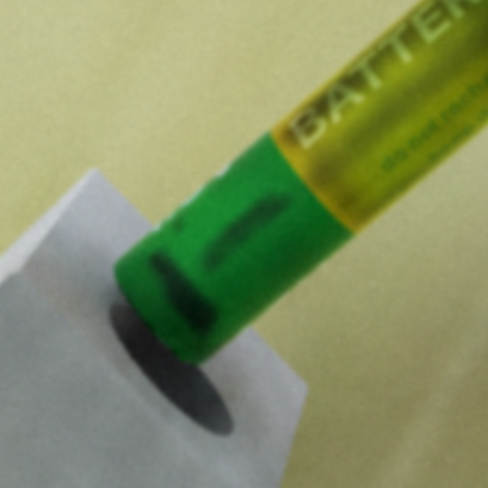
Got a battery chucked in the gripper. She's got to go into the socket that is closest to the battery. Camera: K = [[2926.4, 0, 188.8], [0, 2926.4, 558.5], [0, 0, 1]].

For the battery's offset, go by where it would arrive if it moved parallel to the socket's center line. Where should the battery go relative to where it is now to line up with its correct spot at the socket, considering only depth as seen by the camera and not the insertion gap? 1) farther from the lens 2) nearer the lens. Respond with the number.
2
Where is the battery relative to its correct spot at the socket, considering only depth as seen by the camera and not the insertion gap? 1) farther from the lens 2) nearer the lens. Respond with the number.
1
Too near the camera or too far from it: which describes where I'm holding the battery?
Too far from it.
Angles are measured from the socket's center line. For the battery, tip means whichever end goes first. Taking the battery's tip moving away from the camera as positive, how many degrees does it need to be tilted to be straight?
3°
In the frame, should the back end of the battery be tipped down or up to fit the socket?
up
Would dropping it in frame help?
Yes
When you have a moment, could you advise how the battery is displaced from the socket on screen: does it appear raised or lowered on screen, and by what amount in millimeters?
Raised, 4 mm
